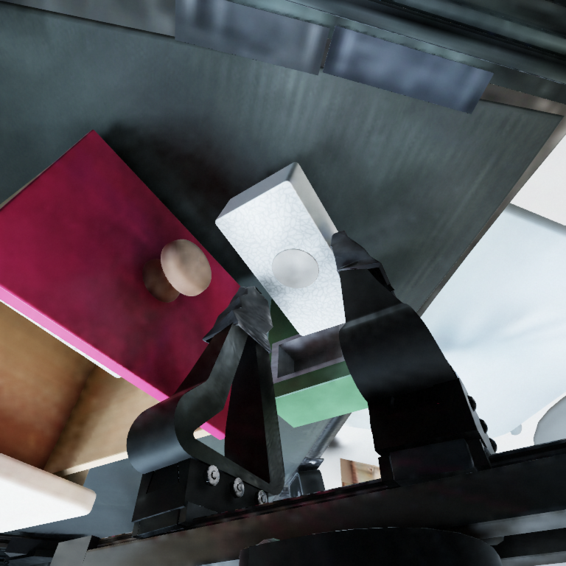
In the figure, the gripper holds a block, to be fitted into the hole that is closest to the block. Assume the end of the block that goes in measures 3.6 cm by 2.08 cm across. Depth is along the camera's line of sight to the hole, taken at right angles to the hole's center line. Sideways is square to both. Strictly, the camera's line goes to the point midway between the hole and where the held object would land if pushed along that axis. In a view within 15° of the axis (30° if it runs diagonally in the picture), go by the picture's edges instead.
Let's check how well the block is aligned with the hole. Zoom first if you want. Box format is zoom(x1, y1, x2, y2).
zoom(170, 140, 470, 440)
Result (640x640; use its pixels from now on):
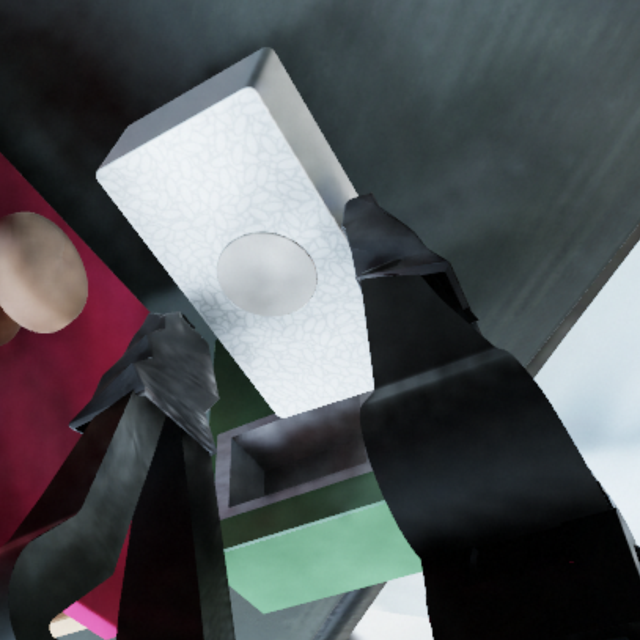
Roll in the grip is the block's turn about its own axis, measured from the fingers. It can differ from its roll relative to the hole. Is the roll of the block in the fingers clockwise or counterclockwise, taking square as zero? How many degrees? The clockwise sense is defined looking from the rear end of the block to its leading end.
6 degrees clockwise
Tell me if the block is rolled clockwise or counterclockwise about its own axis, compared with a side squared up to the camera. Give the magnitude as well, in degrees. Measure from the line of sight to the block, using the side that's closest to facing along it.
25 degrees clockwise
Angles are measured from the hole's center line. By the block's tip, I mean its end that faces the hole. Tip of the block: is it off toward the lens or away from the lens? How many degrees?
Toward the lens, 8°
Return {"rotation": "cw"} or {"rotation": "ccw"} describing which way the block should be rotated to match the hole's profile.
{"rotation": "ccw"}
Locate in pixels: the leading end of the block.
[353, 366]
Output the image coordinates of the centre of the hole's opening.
[293, 449]
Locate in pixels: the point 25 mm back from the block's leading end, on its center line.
[299, 285]
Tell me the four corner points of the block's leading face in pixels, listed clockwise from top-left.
[292, 361], [426, 312], [427, 373], [280, 421]
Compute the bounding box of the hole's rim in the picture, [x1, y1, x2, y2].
[228, 390, 366, 508]
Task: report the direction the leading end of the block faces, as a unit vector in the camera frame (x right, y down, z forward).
[0.53, 0.73, 0.43]
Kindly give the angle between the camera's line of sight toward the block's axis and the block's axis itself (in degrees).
56
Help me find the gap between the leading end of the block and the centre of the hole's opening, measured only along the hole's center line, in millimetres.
14
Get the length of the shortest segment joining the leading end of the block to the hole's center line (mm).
24
